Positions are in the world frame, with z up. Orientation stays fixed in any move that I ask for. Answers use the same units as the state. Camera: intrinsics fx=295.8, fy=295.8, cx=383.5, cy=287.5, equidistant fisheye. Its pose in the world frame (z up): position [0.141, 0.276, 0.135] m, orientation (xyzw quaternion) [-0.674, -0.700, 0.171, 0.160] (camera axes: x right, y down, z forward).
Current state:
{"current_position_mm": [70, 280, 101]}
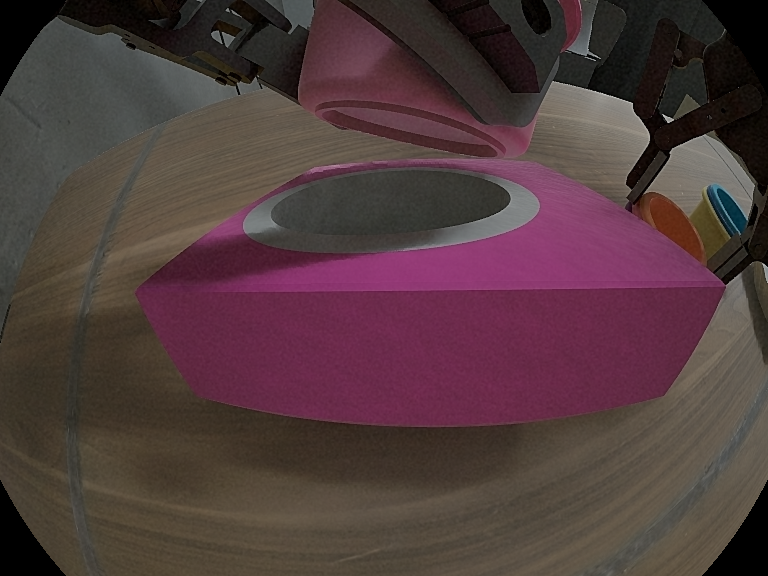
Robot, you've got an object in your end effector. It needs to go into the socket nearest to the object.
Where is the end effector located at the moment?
[70, 280, 101]
